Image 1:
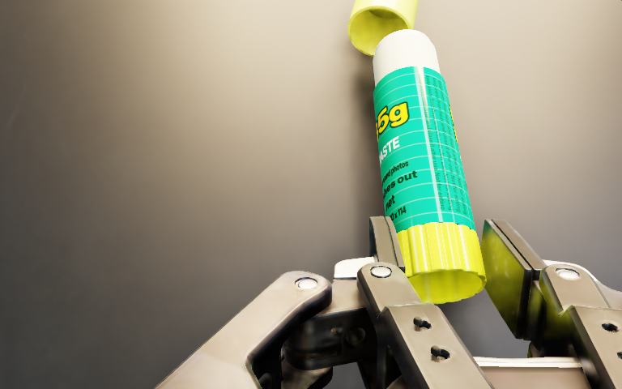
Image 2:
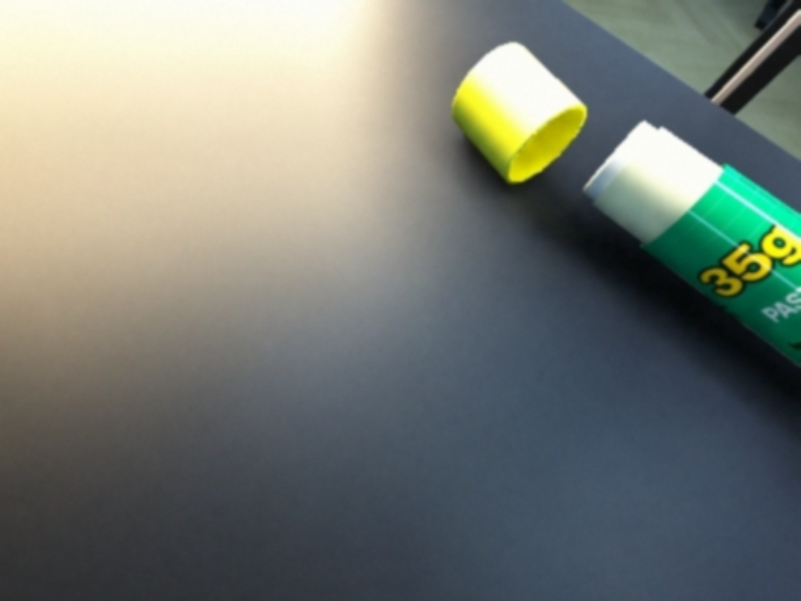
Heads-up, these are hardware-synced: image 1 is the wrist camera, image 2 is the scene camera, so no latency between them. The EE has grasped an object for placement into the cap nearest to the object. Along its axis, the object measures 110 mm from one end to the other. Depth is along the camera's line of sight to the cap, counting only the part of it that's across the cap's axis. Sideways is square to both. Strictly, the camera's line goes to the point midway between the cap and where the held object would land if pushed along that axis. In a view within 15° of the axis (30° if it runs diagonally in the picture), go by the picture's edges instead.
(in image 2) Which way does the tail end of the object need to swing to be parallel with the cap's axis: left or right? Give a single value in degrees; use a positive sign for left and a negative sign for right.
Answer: 8
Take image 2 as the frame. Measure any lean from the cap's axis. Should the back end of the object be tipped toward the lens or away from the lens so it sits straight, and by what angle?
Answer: Toward the lens, 11°
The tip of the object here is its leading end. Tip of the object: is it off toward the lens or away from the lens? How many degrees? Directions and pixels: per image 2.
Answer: Toward the lens, 11°
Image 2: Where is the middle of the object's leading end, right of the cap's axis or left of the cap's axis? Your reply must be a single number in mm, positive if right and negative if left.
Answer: 10.8
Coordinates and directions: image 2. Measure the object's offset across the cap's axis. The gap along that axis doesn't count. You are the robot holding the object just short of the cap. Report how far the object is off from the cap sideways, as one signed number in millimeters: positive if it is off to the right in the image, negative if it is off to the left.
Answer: +10.8 mm
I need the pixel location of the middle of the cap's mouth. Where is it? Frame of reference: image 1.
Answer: [379, 33]
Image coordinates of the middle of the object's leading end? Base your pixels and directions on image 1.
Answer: [403, 51]
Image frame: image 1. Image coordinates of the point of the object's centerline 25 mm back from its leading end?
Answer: [409, 93]
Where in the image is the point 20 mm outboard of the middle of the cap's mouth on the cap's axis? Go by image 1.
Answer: [371, 63]
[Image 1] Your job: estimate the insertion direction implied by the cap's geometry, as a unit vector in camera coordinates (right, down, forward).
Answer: [0.24, -0.83, 0.50]
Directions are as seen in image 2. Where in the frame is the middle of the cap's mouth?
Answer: [545, 147]
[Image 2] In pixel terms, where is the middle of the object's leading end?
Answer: [611, 157]
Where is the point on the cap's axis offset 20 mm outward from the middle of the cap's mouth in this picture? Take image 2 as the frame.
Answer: [589, 193]
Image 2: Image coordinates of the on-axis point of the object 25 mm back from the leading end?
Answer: [681, 208]
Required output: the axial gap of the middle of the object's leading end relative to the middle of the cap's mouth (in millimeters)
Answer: 14.4
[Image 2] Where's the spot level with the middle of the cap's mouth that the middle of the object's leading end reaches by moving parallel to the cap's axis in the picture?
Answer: [579, 126]
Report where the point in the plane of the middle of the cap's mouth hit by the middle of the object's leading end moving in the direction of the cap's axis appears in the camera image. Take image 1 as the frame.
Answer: [407, 29]
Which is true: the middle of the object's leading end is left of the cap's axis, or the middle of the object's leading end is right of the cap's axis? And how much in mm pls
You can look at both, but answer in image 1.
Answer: 12.2 mm right
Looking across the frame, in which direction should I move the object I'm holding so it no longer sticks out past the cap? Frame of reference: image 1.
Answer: To the left.
